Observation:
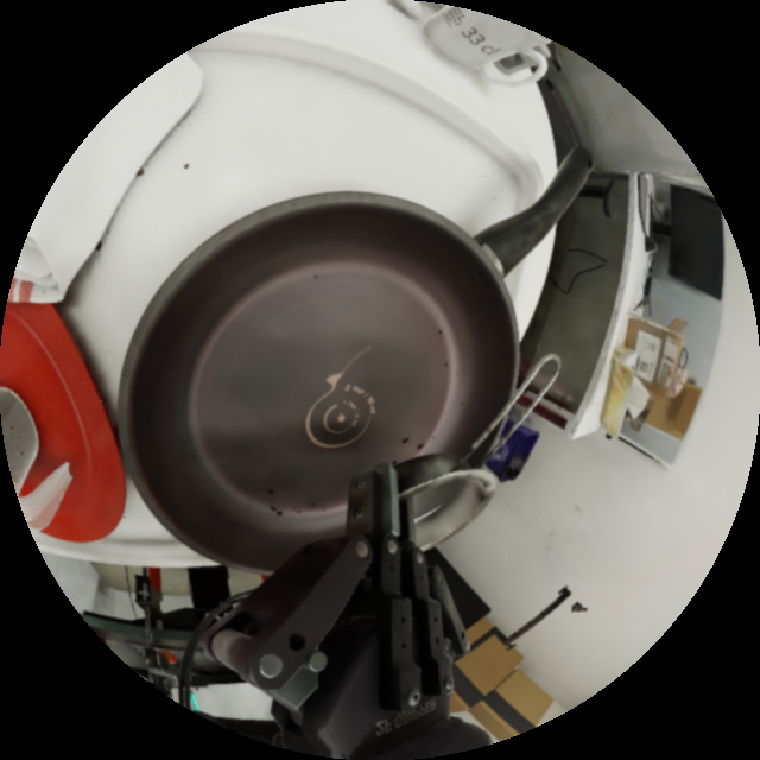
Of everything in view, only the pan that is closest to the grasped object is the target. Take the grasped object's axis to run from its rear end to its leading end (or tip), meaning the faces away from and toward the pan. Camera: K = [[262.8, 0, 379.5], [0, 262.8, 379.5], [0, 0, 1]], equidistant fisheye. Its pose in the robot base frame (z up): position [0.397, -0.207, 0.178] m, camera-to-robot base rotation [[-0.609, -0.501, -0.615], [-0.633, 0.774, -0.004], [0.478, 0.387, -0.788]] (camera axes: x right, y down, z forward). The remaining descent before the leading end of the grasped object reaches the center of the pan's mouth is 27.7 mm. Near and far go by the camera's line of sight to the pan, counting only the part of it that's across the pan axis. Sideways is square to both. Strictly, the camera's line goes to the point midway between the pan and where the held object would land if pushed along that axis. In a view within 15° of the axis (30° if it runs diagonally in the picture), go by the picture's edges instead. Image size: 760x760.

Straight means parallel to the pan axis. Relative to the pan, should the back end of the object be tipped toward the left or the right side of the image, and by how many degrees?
Toward the right side, 12 degrees

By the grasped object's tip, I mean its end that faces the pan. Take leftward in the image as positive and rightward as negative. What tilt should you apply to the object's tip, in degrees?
12°

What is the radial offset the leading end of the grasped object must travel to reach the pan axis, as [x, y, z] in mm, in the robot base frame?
[22.3, -4.0, 0.0]

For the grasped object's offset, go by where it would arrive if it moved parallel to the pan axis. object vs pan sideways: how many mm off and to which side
2.8 mm, right

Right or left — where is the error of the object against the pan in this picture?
Right

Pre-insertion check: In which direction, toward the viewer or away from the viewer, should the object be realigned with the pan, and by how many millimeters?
Toward the viewer, 22.5 mm

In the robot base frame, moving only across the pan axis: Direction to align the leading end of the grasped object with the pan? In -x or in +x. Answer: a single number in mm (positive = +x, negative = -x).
22.3
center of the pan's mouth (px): x=373, y=456
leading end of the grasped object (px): x=410, y=495
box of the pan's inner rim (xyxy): [129, 205, 515, 574]
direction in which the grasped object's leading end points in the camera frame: [-0.31, -0.50, 0.81]
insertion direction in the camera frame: [-0.48, -0.39, 0.79]
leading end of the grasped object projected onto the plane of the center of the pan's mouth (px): x=389, y=470
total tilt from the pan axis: 12°
